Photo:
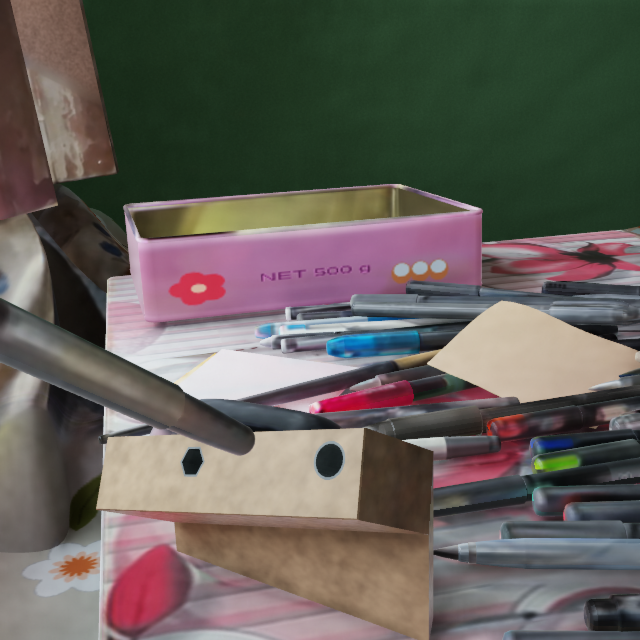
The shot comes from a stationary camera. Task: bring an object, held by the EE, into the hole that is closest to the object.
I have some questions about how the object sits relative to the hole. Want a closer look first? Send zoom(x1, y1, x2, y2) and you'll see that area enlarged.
zoom(110, 320, 360, 570)
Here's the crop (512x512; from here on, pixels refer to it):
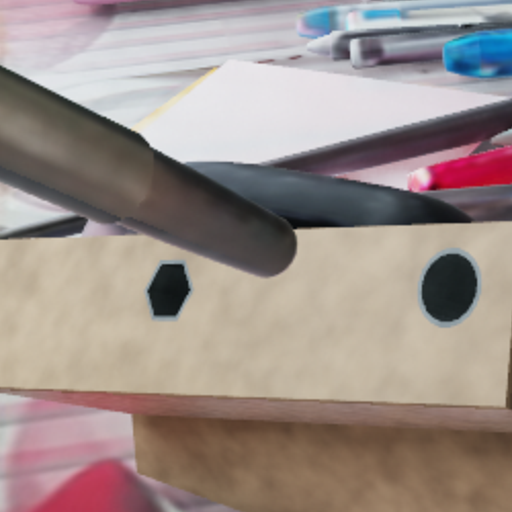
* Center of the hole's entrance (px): [449, 287]
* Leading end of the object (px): [278, 251]
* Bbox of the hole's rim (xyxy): [421, 253, 477, 322]
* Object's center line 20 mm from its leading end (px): [156, 195]
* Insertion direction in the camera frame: [0.60, 0.29, 0.75]
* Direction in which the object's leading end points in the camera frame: [0.53, 0.38, 0.76]
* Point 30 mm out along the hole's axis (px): [276, 238]
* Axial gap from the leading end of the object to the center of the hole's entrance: 26.1 mm
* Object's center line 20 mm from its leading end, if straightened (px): [142, 213]
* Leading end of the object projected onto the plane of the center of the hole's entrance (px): [426, 292]
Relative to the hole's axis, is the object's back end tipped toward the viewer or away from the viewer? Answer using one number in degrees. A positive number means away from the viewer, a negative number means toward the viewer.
-3
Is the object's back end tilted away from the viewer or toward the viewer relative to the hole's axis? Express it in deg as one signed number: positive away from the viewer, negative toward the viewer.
-3
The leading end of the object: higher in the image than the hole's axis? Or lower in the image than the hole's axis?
Lower
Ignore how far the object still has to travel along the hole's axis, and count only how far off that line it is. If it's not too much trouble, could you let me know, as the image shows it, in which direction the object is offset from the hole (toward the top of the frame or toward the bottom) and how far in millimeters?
Toward the bottom of the frame, 1.2 mm
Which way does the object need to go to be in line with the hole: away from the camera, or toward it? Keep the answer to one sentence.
It needs to go toward the camera.
